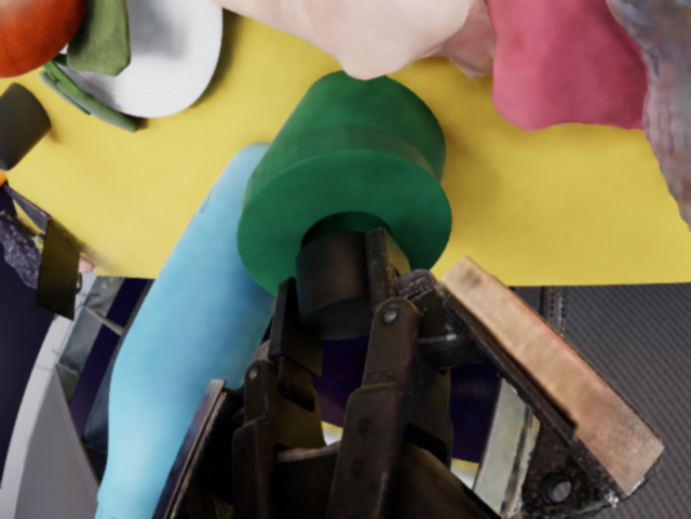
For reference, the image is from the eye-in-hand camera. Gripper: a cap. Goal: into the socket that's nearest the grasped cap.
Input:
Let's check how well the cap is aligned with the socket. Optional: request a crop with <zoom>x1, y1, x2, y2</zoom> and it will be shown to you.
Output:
<zoom>240, 170, 410, 340</zoom>
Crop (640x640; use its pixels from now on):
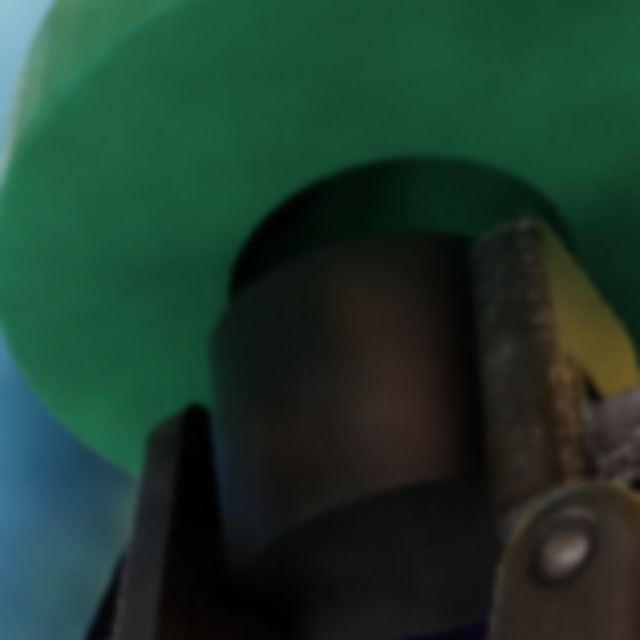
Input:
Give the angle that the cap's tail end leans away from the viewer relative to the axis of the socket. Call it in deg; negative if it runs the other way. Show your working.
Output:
Leading end at (376, 342)
20 mm back along its center line: (412, 505)
If it were straight, that would be at (399, 494)
The difference has a component of 15.0 px away from the viewer
At about 5.71 px/mm, that's 15.0 / 5.71 = 2.6 mm
Its tail end leans asin(2.6 / 20) = 7° that way, so its leading end points toward the viewer
Answer: 7
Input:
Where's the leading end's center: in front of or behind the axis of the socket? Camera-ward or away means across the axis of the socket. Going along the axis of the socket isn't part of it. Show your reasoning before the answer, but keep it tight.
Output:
Leading end at (376, 342), socket at (404, 292)
Gap along the axis ≈ 3.8 mm
Pushed straight in, it lands at (372, 317)
Its miss has a component of 19.1 px away from the viewer
Scale that way ≈ 6.28 px/mm
Offset = 19.1 / 6.28 = 3.0 mm
Answer: behind
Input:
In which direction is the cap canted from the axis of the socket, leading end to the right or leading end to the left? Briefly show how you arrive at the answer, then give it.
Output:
Leading end at (376, 342)
20 mm back along its center line: (412, 505)
If it were straight, that would be at (399, 494)
The difference has a component of 11.6 px to the right
At about 10.08 px/mm, that's 11.6 / 10.08 = 1.2 mm
Its tail end leans asin(1.2 / 20) = 3° that way, so its leading end points to the left
Answer: left
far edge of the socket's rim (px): (420, 403)
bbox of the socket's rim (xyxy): [227, 156, 576, 405]
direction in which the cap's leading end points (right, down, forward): [-0.19, -0.81, 0.56]
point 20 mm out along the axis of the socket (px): (429, 439)
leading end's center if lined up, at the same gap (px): (408, 318)
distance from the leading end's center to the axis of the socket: 4.9 mm
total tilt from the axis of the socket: 8°
